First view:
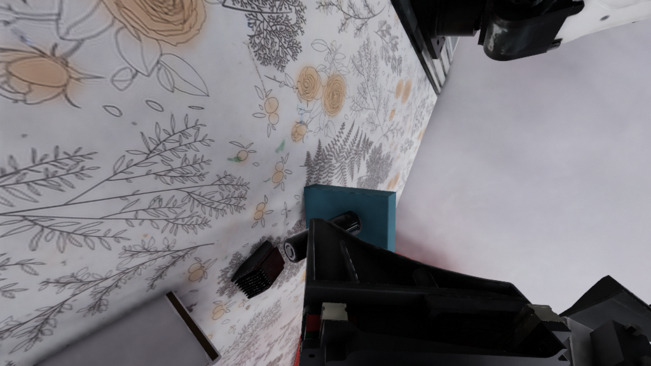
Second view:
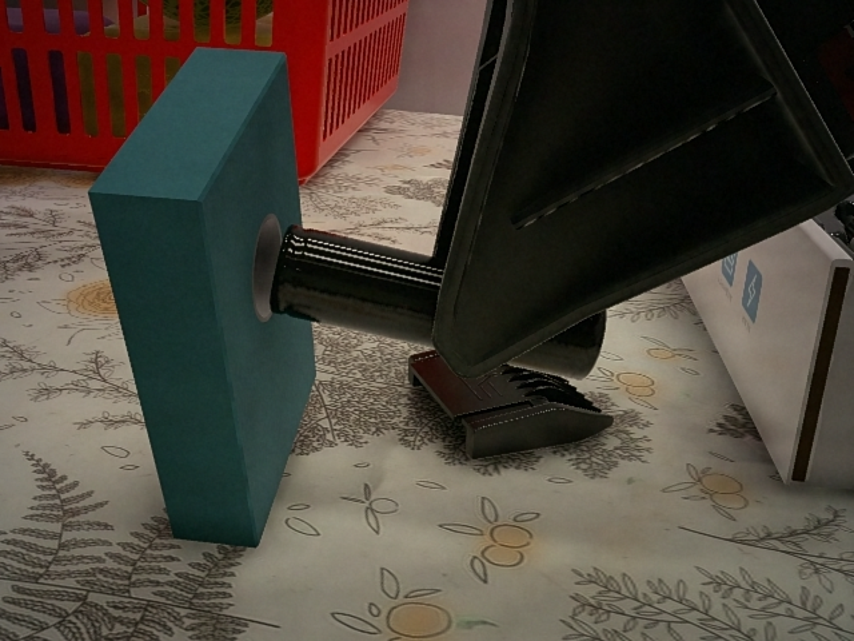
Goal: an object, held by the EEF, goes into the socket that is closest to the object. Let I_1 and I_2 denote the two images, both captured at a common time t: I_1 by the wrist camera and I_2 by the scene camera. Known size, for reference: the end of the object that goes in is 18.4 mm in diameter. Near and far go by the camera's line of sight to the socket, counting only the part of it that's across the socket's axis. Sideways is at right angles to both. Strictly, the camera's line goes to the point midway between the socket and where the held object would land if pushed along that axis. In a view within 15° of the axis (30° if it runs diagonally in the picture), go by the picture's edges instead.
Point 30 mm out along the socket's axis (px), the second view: (409, 280)
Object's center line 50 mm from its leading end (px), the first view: (308, 242)
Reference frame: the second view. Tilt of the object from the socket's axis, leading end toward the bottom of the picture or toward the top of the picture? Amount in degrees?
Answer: Up, 8°
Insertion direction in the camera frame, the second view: [-0.99, -0.09, 0.11]
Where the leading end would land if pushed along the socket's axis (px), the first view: (354, 218)
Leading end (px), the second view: (277, 267)
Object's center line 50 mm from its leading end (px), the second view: (515, 321)
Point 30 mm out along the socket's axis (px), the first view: (332, 235)
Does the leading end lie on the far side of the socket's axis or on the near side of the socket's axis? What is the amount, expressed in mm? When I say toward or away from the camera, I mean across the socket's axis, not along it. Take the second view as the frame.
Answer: Near side, 7 mm
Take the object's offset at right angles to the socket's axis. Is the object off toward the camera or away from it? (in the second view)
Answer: toward
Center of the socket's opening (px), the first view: (350, 223)
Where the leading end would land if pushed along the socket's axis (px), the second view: (259, 265)
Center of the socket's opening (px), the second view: (268, 268)
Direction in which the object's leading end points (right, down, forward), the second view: [-0.97, -0.22, -0.10]
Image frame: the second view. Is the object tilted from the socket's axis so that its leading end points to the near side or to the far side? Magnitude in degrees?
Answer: Near side, 12°
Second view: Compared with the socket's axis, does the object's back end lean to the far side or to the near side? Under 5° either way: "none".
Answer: Far side
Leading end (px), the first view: (352, 220)
